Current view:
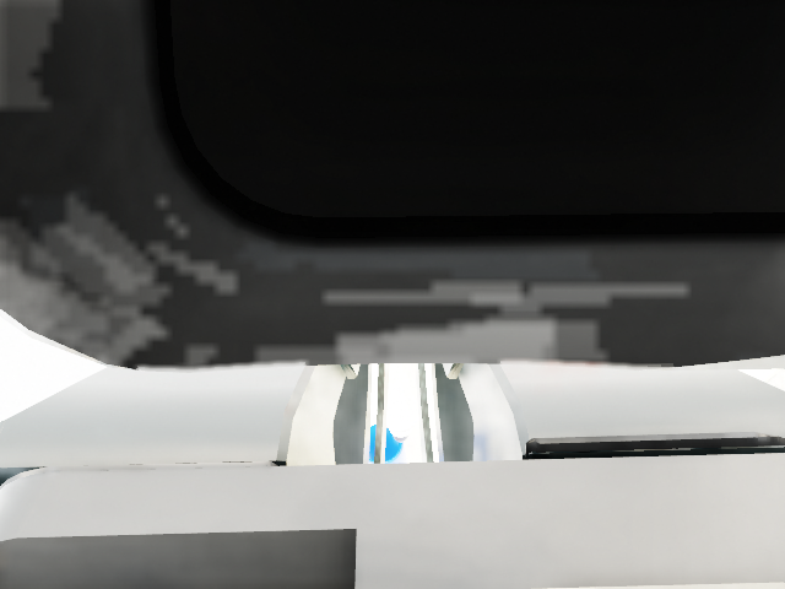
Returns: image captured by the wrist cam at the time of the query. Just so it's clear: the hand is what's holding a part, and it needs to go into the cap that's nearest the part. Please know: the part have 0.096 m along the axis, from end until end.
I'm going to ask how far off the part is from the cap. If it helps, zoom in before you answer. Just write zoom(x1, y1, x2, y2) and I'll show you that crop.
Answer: zoom(300, 340, 450, 490)
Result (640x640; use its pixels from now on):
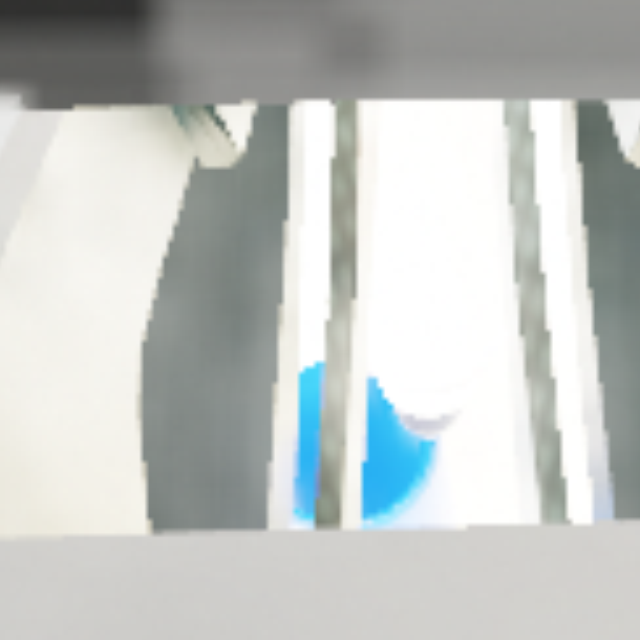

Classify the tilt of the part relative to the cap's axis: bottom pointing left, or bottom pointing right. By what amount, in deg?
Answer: Left, 3 degrees

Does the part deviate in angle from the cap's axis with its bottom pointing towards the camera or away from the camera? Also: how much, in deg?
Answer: 0 degrees

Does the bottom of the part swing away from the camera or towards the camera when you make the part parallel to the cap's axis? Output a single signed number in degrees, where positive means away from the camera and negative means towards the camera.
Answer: 0

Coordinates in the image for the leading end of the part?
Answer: (429, 424)

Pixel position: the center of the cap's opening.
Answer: (344, 441)

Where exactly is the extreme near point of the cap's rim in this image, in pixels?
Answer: (359, 518)

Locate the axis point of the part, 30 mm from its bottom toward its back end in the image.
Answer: (422, 171)

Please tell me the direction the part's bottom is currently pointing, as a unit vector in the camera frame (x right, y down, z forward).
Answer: [0.02, 0.55, 0.84]

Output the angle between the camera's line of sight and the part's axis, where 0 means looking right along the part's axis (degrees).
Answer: 23 degrees

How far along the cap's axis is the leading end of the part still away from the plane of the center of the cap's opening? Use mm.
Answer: 2.0 mm

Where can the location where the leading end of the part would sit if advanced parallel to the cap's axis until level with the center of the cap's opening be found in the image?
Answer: (431, 438)
